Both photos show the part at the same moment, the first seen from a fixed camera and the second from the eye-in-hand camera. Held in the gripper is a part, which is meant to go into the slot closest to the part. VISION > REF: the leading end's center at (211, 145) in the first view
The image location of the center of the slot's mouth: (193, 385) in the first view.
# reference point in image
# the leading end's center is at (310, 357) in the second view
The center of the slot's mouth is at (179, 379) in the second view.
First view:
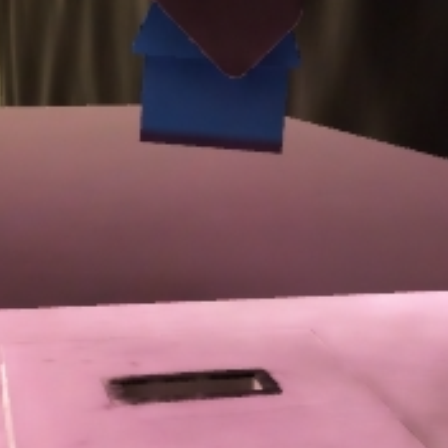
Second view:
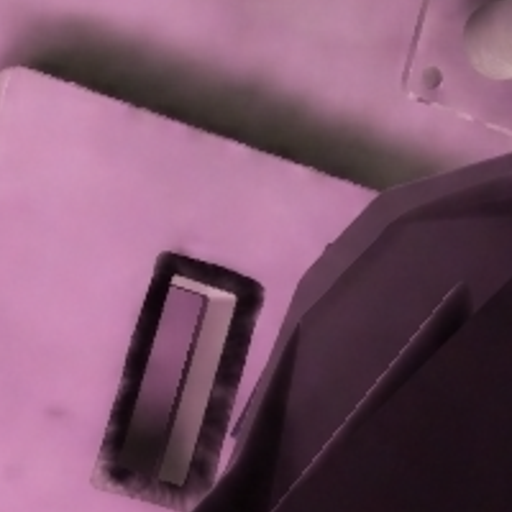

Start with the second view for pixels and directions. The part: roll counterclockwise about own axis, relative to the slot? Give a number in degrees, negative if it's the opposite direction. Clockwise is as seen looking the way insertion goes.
-13
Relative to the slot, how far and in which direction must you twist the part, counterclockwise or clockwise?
Twist it 13° counterclockwise.
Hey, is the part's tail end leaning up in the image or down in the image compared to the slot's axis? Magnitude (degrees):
Up, 4°
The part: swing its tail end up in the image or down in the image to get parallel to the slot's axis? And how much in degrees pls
Down, 4°
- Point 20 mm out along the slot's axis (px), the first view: (193, 244)
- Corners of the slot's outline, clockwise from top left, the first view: (119, 380), (254, 372), (267, 389), (126, 398)
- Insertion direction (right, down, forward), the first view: [-0.03, 0.96, 0.29]
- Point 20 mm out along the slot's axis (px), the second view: (254, 385)
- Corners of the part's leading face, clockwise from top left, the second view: (327, 243), (387, 281), (292, 474), (229, 436)
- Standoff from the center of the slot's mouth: 33.2 mm
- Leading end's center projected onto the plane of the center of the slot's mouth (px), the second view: (178, 352)
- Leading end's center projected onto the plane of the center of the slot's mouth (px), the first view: (209, 382)
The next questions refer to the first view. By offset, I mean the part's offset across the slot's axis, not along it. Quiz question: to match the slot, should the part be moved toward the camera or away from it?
Toward it
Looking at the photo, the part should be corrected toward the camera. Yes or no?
Yes
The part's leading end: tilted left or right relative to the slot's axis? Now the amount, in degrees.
Left, 3°
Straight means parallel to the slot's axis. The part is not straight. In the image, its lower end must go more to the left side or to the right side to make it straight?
right
